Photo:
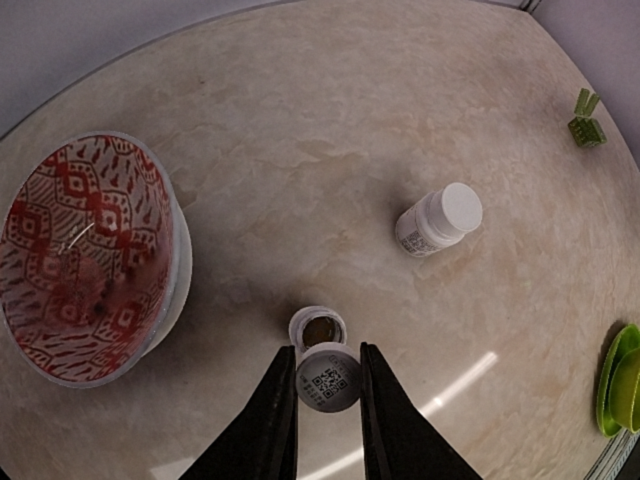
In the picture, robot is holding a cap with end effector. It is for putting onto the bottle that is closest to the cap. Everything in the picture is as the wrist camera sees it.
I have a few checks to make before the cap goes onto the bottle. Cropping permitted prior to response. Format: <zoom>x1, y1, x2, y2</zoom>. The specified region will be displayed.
<zoom>280, 290, 450, 460</zoom>
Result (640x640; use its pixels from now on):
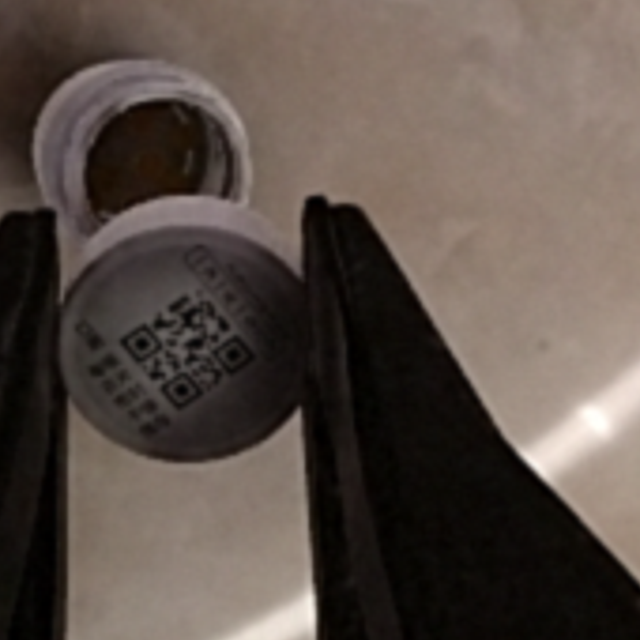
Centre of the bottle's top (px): (164, 177)
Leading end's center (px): (189, 313)
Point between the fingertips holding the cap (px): (185, 257)
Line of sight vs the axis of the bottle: 10.2 degrees
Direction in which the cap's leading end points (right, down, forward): [0.05, 0.15, 0.99]
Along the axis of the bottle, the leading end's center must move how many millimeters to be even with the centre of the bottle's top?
Can't tell exactly from nearly end-on: roughly 17 to 31 mm. A look from the side would settle it.
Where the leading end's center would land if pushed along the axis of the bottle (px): (161, 279)
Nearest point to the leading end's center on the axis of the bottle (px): (191, 195)
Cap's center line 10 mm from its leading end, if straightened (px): (207, 336)
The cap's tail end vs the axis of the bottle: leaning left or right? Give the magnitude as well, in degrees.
10.4 degrees left
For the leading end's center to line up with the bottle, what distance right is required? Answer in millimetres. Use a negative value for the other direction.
0.3
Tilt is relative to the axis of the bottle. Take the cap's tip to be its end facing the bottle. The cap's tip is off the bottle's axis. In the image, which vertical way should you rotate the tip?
Down
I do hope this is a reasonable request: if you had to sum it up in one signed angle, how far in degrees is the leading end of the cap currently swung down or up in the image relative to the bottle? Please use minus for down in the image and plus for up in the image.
+5.1°
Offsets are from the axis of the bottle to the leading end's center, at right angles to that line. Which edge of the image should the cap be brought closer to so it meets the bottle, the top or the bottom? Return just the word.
top
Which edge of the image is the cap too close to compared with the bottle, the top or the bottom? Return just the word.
bottom
